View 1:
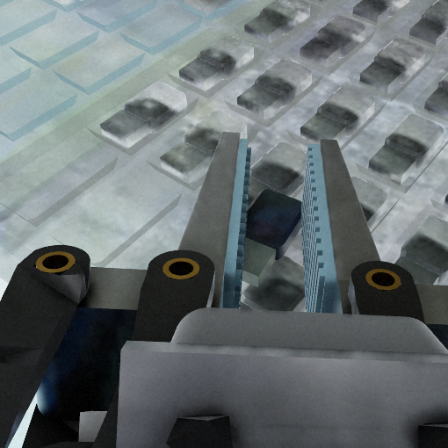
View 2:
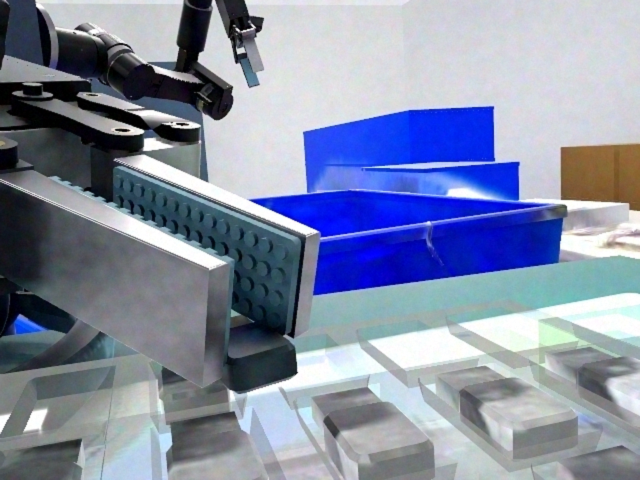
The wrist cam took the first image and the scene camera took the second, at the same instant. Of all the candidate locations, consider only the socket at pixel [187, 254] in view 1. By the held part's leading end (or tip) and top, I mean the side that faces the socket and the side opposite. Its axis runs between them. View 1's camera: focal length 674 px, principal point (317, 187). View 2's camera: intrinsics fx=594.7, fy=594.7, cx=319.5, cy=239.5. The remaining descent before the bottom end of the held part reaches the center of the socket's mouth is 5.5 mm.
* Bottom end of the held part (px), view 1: (262, 244)
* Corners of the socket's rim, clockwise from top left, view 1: (116, 278), (201, 203), (253, 232), (170, 314)
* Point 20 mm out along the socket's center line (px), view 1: (179, 205)
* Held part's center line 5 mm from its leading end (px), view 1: (262, 232)
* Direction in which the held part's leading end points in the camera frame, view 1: [-0.10, 0.71, 0.69]
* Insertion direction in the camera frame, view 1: [-0.04, 0.71, 0.71]
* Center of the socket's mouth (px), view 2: (308, 358)
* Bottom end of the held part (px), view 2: (243, 363)
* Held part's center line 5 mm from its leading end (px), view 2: (240, 341)
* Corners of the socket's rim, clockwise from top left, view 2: (255, 344), (326, 333), (373, 376), (285, 392)
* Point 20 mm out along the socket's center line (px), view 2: (303, 277)
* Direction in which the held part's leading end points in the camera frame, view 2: [0.09, 0.98, 0.20]
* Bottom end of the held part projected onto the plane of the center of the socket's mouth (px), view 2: (245, 388)
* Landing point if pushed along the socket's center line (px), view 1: (262, 257)
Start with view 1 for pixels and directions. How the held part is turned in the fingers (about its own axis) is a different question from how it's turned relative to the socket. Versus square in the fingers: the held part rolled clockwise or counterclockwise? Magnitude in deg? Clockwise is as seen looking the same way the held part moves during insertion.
25° clockwise
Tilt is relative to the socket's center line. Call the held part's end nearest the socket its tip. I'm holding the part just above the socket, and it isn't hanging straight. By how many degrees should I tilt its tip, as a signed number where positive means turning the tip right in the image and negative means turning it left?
4°
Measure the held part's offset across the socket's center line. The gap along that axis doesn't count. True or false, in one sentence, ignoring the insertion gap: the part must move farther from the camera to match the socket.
True, it must move farther from the camera.
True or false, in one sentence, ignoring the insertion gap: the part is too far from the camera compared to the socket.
False, it is not too far from the camera.
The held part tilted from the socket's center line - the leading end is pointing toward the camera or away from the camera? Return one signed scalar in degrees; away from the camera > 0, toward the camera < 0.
0
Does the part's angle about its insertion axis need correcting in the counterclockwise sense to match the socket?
No.
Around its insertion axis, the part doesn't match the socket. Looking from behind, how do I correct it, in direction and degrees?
Clockwise by 11°
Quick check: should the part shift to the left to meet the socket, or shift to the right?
It should shift to the left.
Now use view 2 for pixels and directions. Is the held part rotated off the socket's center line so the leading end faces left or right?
Right
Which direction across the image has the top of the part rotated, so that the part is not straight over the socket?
Left
